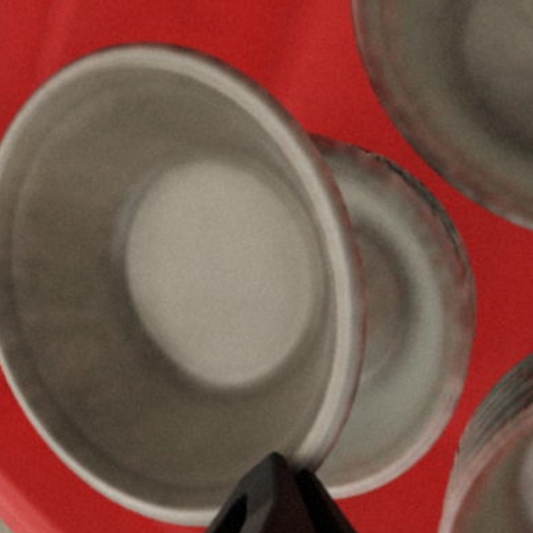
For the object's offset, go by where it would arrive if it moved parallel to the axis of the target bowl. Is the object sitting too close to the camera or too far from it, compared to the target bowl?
Too far

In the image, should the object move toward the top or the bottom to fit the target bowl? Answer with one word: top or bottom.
bottom

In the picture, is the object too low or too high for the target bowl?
It's too high in the picture.

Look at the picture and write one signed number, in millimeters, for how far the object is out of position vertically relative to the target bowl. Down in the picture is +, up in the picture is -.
-28.5 mm
